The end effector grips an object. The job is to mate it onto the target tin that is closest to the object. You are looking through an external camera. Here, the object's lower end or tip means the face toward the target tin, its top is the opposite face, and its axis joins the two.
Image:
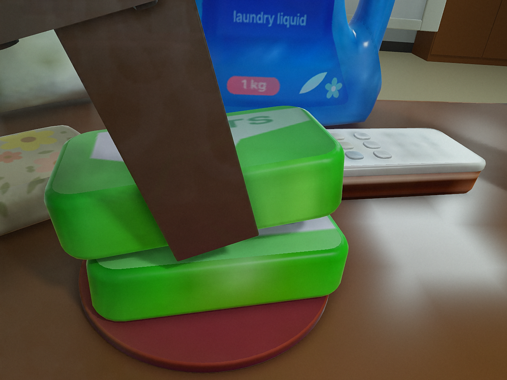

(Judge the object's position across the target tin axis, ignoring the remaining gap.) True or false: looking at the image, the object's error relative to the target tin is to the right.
False
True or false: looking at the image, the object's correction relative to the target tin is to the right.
True
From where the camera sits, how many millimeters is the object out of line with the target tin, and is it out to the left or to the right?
5.4 mm, to the left
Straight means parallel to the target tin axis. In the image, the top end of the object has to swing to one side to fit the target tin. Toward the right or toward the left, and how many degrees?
Toward the right, 8°
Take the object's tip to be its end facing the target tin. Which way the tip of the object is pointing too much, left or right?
It points too much to the right.
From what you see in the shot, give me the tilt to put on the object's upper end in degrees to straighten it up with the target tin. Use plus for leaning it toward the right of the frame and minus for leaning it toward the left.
8°
